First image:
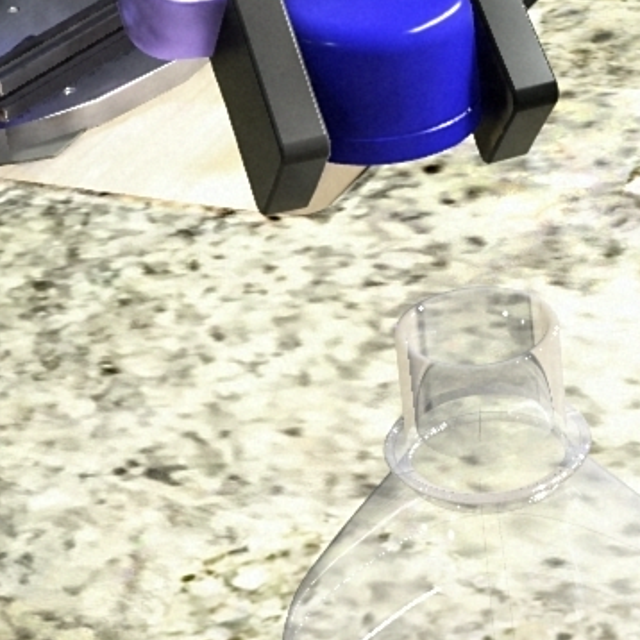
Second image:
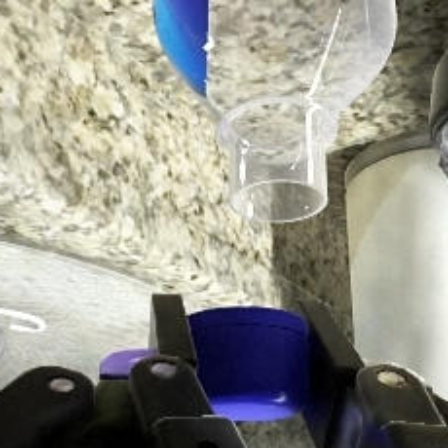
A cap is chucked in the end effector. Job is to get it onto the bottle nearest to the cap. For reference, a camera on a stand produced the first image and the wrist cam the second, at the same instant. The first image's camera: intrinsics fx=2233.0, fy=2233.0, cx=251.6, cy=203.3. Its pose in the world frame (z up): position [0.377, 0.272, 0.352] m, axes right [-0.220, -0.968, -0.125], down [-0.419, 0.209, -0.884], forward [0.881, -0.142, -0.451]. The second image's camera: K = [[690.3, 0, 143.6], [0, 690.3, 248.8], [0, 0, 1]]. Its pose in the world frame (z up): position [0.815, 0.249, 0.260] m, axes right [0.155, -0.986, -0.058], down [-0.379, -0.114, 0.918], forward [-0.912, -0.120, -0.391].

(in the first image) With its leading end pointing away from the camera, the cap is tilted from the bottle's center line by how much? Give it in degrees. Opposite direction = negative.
0
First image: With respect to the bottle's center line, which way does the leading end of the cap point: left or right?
Left
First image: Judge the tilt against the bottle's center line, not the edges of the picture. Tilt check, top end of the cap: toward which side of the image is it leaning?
Right
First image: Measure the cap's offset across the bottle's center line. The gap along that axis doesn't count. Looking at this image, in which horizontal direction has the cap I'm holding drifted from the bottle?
To the left.
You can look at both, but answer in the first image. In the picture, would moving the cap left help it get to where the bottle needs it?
No
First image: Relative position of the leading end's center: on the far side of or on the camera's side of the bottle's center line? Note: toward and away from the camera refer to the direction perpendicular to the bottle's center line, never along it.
Far side
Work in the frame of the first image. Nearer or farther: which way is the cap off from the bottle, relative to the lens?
Farther
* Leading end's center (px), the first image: [379, 121]
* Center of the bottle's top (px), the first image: [476, 327]
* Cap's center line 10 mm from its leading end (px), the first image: [374, 58]
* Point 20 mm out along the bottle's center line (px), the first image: [465, 211]
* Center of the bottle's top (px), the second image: [277, 201]
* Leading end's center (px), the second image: [241, 325]
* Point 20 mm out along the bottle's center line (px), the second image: [278, 273]
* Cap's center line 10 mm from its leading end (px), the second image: [242, 368]
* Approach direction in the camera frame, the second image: [0.06, -0.92, 0.39]
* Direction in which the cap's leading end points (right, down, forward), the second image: [0.03, -0.92, 0.38]
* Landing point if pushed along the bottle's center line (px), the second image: [241, 189]
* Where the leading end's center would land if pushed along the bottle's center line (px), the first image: [402, 330]
